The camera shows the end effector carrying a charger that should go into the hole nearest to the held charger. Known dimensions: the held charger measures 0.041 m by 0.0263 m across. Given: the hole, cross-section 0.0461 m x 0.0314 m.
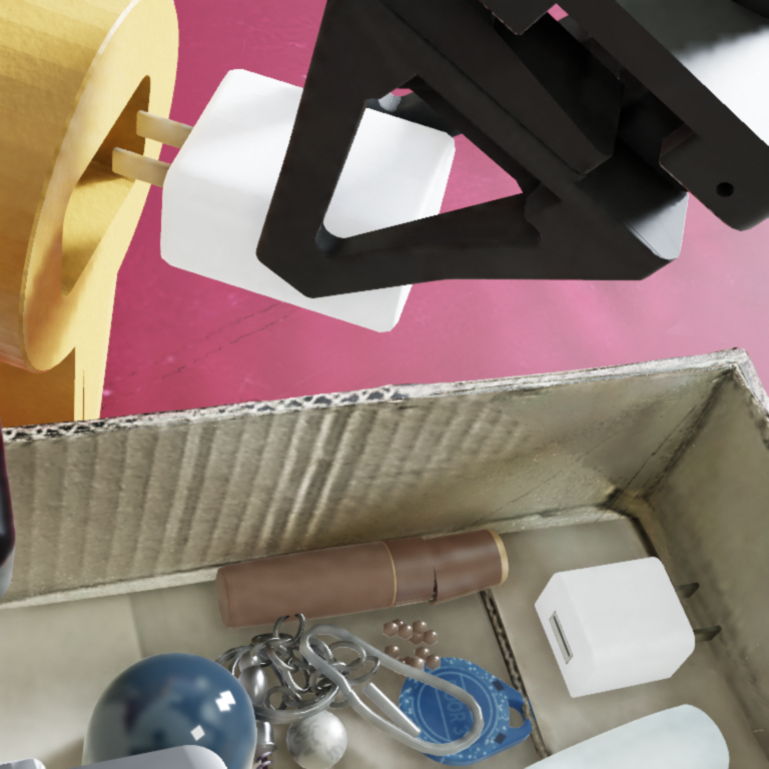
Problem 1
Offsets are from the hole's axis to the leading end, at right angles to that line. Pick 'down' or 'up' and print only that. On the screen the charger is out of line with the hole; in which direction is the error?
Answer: up

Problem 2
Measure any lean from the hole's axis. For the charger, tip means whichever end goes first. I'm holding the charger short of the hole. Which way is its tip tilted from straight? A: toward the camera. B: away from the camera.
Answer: B

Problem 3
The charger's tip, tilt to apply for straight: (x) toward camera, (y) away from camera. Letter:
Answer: x

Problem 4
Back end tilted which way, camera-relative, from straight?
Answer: Toward the camera.

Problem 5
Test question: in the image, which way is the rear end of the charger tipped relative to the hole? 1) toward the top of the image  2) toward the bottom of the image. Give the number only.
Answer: 1

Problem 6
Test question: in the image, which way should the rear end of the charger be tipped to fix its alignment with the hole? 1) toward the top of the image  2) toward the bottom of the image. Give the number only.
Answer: 2

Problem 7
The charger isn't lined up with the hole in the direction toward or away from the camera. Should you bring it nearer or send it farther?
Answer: Farther

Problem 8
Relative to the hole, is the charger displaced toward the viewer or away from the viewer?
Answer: Toward the viewer

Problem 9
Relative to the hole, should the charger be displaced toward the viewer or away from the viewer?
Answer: Away from the viewer
